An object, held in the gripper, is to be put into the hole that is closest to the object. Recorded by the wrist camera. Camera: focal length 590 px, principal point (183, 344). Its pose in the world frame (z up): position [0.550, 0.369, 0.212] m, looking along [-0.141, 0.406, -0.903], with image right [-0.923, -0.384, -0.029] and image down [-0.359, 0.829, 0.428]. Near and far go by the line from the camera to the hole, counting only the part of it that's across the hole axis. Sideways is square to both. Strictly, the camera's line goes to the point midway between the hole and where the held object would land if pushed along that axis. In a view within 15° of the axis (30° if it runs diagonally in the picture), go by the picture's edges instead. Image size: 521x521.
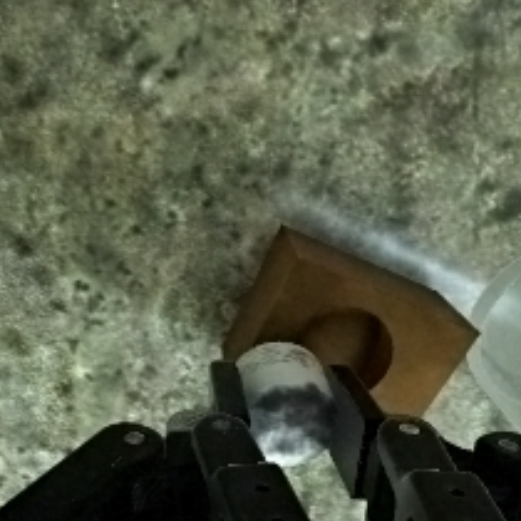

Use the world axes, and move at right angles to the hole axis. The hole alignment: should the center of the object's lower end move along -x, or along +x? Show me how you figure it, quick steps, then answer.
Move right ≈ 20.1 mm, along [-0.72, -0.70, 0.00]
Move farther from the camera ≈ -0.4 mm, along [-0.70, 0.72, 0.00]
x: 20.1 × -0.72 + -0.4 × -0.7 = -14.2 mm
Final answer: -x

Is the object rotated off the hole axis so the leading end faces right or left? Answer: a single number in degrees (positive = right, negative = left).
0

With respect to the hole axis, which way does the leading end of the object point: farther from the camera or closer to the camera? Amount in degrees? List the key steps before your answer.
Leading end at (275, 384)
20 mm back along its center line: (286, 425)
If it were straight, that would be at (283, 420)
The difference has a component of 5.3 px farther from the camera
At about 3.19 px/mm, that's 5.3 / 3.19 = 1.7 mm
Its back end leans asin(1.7 / 20) = 5° that way, so its leading end points closer to the camera
Final answer: 5° closer

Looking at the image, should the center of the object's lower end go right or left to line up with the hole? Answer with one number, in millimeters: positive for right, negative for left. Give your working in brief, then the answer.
Leading end at (275, 384), hole at (339, 355)
Gap along the axis ≈ 3.6 mm
Pushed straight in, it lands at (274, 378)
Its miss has a component of 68.5 px left
Scale that way ≈ 3.41 px/mm
Offset = 68.5 / 3.41 = 20.1 mm
Final answer: +20.1

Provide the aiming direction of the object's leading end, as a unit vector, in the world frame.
[0.06, -0.05, -1.00]

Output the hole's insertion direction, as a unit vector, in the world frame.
[0.00, 0.00, -1.00]

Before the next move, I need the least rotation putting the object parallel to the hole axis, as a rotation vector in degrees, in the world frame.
[3, 4, 0]

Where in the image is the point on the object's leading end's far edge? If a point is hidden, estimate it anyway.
(289, 420)

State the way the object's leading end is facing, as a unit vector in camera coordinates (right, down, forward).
[-0.01, -0.49, 0.87]

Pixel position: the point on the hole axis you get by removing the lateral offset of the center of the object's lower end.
(341, 361)

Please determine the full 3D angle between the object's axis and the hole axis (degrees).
5
